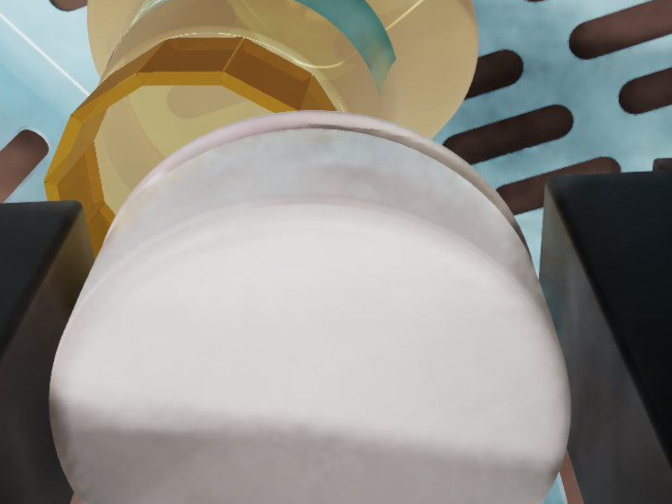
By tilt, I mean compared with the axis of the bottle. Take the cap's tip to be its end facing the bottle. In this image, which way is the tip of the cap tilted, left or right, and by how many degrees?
Left, 4 degrees
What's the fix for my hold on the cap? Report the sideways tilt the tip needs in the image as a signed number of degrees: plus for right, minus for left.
4°
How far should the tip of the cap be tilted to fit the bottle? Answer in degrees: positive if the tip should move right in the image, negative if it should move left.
+4°
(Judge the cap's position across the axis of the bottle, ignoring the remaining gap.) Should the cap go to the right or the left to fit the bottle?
It should go to the left.
